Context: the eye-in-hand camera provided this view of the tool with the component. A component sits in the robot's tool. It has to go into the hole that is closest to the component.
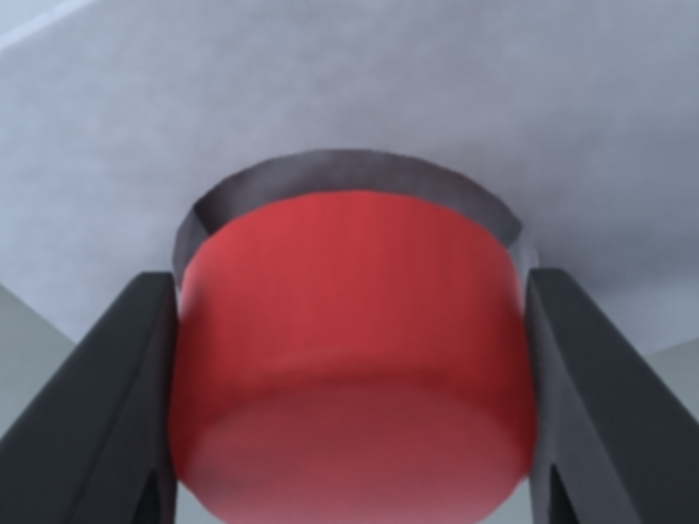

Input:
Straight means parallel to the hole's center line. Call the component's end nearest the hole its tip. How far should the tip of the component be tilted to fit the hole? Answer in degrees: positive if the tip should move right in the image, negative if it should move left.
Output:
+4°

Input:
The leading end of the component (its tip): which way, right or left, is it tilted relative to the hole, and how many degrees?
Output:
Left, 4°

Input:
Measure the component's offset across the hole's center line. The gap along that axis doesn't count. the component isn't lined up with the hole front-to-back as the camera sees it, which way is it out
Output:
forward, toward the camera

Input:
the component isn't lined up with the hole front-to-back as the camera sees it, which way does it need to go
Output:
back, away from the camera

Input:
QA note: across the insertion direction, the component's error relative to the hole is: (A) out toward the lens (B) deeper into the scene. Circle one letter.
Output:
A
